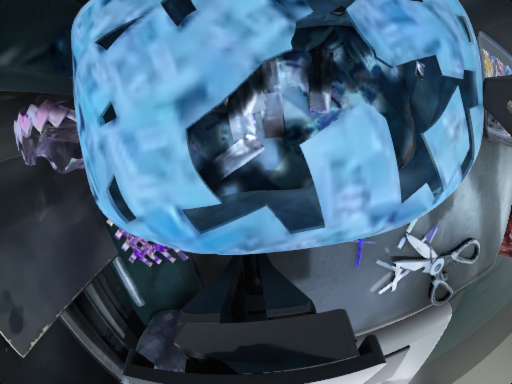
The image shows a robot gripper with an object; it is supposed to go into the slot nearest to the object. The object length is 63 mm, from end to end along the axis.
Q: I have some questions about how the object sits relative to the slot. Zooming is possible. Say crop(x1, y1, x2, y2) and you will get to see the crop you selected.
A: crop(200, 230, 310, 340)
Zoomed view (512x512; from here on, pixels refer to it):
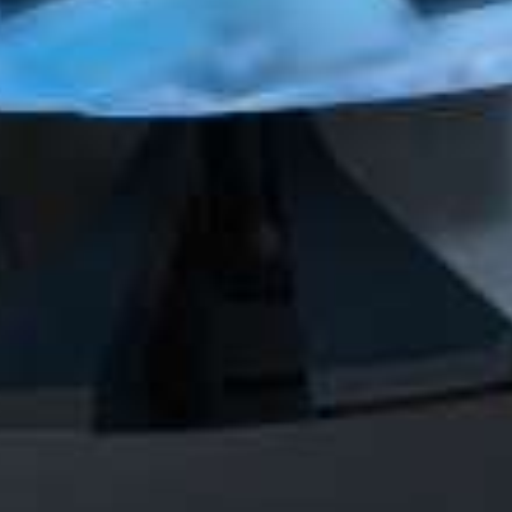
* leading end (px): (261, 303)
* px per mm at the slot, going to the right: 6.4
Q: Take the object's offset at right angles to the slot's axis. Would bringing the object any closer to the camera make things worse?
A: No
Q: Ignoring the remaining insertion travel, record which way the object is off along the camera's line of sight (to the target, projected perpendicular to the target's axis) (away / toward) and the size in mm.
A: Away, 10 mm
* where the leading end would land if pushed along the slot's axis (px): (267, 339)
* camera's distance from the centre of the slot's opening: 16.9 cm
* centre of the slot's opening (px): (273, 383)
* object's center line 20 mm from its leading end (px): (247, 188)
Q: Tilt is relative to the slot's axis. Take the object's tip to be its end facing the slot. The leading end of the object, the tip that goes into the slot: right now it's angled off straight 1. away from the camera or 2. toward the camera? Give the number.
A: 2
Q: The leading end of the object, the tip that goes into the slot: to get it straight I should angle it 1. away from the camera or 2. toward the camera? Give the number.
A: 1
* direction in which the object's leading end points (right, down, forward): [0.11, 0.99, -0.07]
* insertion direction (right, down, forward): [0.12, 0.95, 0.28]
